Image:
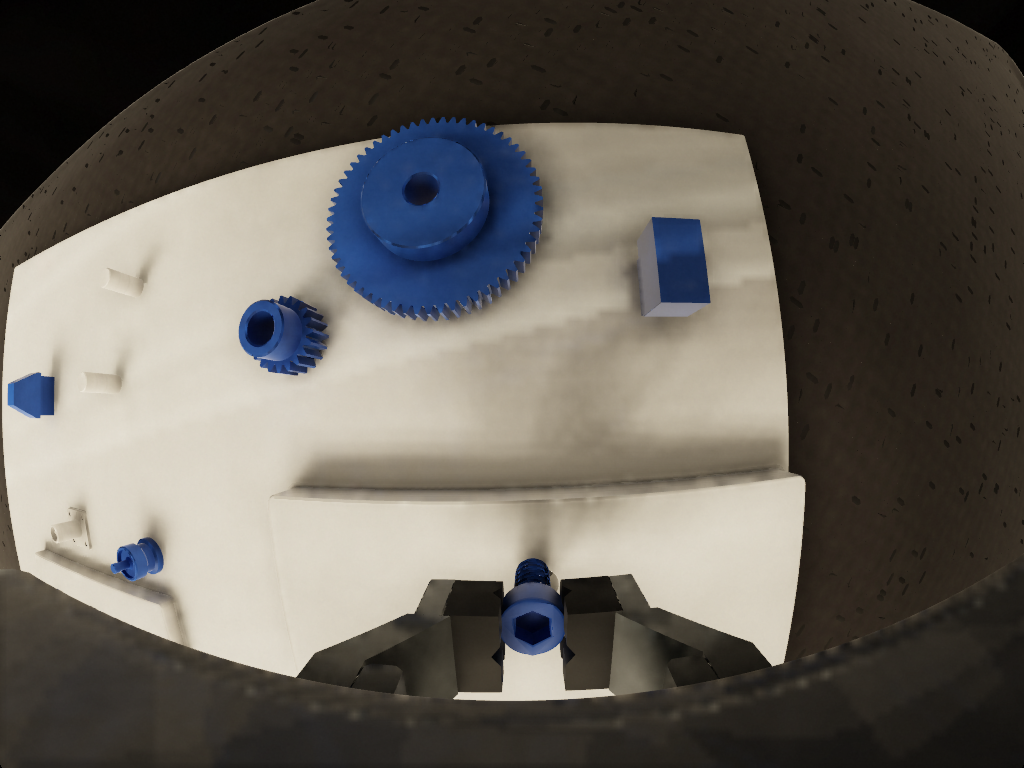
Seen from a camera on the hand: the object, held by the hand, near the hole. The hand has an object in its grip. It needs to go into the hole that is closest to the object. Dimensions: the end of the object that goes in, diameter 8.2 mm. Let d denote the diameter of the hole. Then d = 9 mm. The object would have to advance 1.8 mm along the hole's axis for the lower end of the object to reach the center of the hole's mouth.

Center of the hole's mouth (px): [540, 584]
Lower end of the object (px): [532, 572]
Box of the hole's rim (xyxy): [522, 568, 558, 600]
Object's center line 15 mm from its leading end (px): [532, 598]
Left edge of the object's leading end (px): [515, 573]
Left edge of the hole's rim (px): [522, 585]
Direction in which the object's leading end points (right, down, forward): [0.04, 0.04, 1.00]
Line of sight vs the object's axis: 22.3°
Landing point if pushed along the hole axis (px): [532, 570]
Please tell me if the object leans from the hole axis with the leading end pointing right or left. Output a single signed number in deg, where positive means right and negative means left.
0.1
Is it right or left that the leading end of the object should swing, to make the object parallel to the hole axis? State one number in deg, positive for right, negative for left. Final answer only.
-0.1
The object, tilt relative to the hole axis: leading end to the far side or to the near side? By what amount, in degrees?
0.7° to the near side
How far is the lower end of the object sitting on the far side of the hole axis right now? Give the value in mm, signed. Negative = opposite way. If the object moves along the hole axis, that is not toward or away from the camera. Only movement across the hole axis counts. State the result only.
-4.2
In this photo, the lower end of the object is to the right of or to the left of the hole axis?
Left
